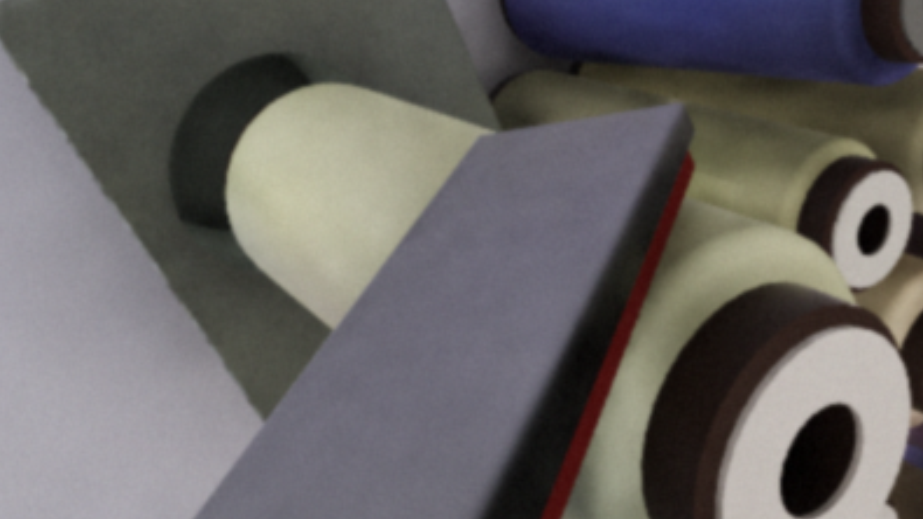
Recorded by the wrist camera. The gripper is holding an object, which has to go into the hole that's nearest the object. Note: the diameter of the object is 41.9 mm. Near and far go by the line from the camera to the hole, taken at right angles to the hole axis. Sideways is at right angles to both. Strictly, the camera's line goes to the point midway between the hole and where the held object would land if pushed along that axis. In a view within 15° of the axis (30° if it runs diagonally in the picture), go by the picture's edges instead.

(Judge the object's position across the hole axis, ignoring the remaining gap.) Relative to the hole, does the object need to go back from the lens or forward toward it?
Forward toward the lens, 5.7 mm.
